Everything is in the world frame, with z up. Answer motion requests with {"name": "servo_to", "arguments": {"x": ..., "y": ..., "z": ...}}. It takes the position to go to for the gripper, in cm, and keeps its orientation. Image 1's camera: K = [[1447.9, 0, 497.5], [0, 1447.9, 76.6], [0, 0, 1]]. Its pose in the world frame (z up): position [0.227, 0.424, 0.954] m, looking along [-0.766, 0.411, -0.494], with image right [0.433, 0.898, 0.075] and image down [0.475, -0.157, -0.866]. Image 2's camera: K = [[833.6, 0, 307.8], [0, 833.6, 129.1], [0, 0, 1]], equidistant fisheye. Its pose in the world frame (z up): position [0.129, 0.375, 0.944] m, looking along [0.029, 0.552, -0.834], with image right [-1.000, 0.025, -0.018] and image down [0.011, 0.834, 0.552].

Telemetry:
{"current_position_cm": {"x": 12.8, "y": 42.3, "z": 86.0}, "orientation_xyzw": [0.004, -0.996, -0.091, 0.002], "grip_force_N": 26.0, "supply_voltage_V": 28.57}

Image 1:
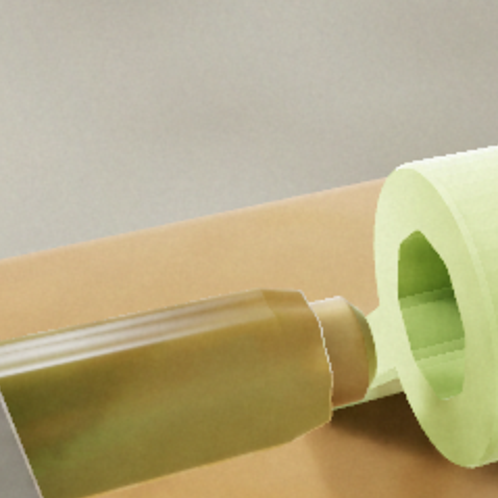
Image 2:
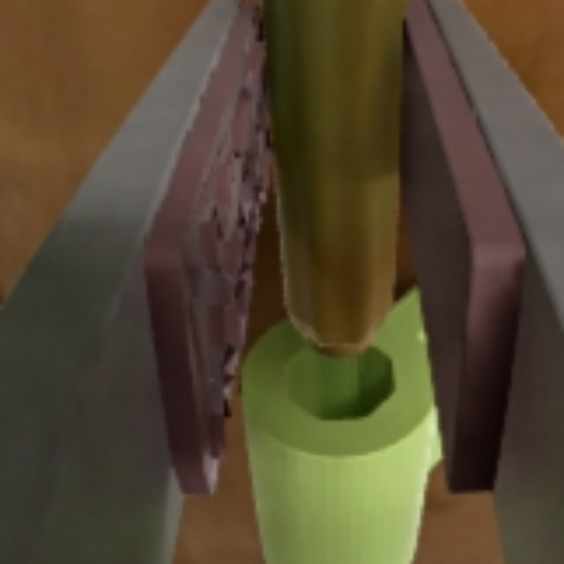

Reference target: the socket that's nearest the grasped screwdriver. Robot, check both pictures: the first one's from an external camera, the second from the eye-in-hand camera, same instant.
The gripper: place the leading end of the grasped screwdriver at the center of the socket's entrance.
{"name": "servo_to", "arguments": {"x": 12.8, "y": 43.0, "z": 86.2}}
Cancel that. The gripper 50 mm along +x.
{"name": "servo_to", "arguments": {"x": 17.8, "y": 42.3, "z": 86.0}}
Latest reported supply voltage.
28.57 V
